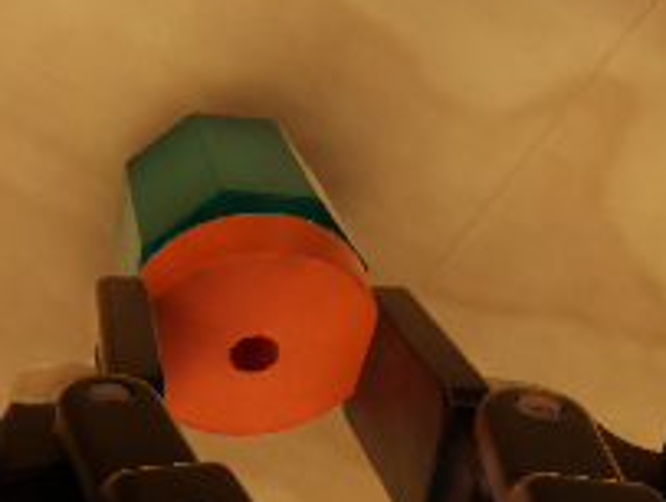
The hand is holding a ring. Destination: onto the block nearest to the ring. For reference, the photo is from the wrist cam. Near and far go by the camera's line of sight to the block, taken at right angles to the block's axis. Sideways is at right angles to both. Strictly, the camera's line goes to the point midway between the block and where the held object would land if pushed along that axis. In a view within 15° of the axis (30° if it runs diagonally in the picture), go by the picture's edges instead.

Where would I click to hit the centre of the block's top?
(245, 300)
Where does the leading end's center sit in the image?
(245, 308)
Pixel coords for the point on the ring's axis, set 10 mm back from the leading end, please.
(254, 353)
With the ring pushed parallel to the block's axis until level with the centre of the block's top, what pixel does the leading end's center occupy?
(234, 277)
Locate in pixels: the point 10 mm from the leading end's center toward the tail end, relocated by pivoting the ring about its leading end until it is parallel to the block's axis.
(256, 341)
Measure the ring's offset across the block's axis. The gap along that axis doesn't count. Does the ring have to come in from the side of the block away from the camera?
No
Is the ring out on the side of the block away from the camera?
No
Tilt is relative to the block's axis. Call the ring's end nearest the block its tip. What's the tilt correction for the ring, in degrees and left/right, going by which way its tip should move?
5° left
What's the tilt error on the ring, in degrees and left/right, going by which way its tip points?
5° right
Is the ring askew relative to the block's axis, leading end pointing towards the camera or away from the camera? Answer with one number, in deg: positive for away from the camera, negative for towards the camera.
-11
